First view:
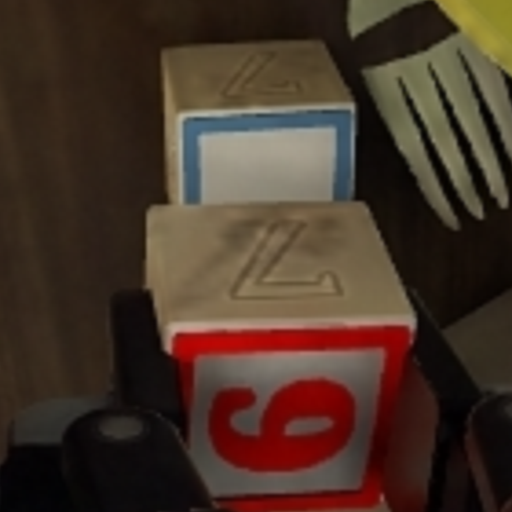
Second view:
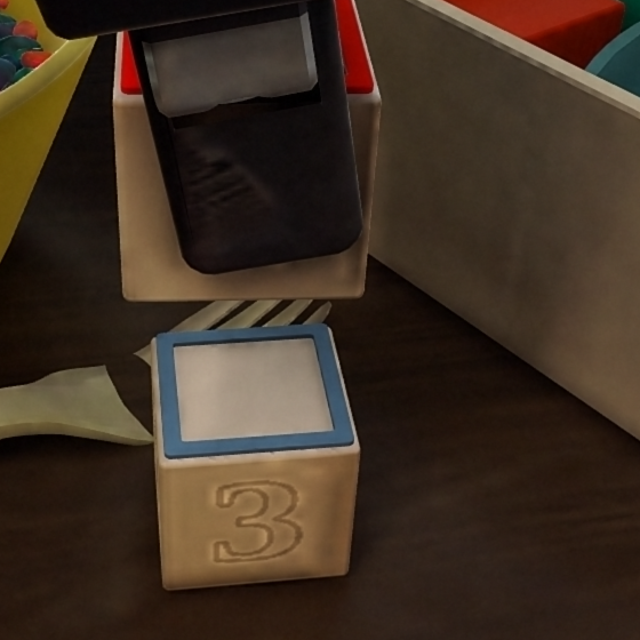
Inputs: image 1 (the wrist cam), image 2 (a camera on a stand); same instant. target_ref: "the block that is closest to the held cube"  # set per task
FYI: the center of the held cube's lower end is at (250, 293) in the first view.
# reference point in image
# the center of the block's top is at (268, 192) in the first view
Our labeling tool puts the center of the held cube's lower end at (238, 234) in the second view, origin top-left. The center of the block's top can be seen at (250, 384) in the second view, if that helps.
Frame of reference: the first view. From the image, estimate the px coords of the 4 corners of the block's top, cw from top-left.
(181, 120), (354, 109), (347, 259), (185, 271)

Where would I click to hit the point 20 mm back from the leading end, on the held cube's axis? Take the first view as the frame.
(272, 378)

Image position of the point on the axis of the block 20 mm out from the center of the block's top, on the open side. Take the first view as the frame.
(289, 254)

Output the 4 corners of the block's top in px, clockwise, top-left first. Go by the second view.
(153, 332), (327, 321), (357, 442), (163, 455)

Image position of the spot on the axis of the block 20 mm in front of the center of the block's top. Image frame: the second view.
(252, 282)

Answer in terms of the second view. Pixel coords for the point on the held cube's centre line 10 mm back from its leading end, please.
(239, 171)

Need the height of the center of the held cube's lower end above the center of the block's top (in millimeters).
34.6

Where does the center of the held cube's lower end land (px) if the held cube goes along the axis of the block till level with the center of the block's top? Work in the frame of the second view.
(237, 422)

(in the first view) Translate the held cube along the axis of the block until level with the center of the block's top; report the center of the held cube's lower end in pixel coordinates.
(218, 179)

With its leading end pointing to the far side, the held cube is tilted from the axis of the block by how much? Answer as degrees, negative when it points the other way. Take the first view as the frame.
0

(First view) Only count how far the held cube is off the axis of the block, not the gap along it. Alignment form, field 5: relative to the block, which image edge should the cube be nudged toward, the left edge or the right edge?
Right edge

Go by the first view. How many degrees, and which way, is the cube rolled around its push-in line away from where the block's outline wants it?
3° clockwise.

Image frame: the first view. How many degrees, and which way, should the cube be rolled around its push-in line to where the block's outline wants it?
3° counterclockwise.

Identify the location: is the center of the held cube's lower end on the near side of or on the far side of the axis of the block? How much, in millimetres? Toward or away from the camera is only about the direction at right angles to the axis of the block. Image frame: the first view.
5.1 mm to the near side

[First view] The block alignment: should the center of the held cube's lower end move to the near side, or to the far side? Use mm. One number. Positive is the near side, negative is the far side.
-5.1
